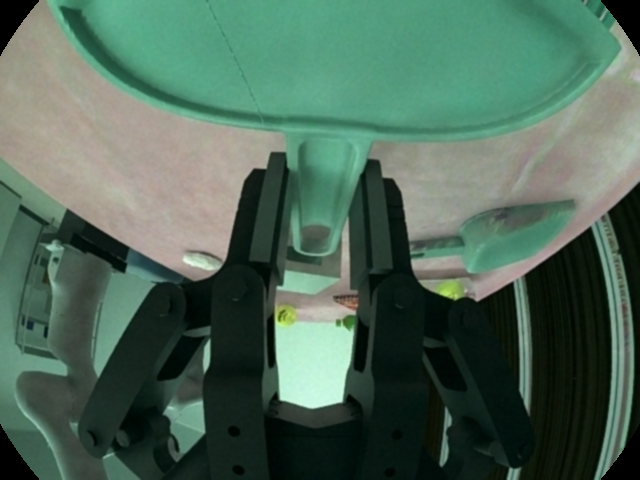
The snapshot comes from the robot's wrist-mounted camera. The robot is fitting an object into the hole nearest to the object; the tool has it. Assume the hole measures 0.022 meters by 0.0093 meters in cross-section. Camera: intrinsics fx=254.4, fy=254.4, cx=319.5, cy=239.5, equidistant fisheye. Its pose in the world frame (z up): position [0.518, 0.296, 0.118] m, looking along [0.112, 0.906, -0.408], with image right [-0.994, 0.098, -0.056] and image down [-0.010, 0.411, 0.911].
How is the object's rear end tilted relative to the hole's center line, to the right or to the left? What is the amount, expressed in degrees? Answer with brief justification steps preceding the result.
Leading end at [314, 248]
50 mm back along its center line: [321, 194]
If it were straight, that would be at [357, 201]
The difference has a component of 34.7 px to the left
At about 2.65 px/mm, that's 34.7 / 2.65 = 13.1 mm
Its rear end leans asin(13.1 / 50) = 15° that way, so its leading end points to the right
Final answer: Left, 15°
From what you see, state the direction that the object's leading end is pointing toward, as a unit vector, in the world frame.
[0.17, 0.99, 0.01]
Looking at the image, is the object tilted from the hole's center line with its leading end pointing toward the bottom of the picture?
Yes
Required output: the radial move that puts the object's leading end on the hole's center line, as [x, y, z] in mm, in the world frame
[-0.3, 0.1, -3.1]
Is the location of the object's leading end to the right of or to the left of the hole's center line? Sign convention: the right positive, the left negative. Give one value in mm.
-0.5
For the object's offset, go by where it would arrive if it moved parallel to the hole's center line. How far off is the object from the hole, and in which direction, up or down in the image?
3.1 mm down
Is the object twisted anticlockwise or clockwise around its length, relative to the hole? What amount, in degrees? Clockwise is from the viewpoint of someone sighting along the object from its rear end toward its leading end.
Anticlockwise, 1°
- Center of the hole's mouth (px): [304, 255]
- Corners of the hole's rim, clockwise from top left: [287, 245], [322, 251], [321, 265], [286, 260]
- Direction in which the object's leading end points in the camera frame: [-0.07, 0.42, 0.91]
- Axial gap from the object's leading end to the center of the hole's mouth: 20.3 mm
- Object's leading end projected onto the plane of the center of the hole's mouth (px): [303, 260]
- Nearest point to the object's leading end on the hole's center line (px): [315, 243]
